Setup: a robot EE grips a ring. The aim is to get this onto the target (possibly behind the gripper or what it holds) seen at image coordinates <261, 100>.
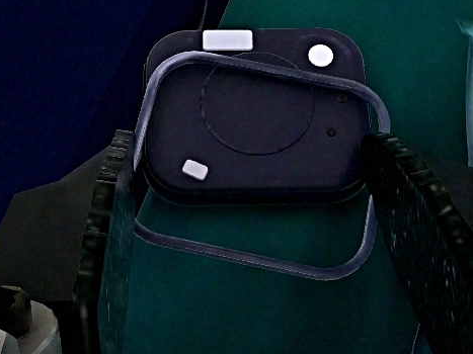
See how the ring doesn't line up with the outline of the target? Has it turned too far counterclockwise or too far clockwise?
clockwise
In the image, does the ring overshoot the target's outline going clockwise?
Yes.
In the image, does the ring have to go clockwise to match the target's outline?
No.
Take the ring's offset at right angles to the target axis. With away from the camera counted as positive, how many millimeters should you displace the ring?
12 mm
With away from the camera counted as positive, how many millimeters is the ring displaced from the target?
-12 mm
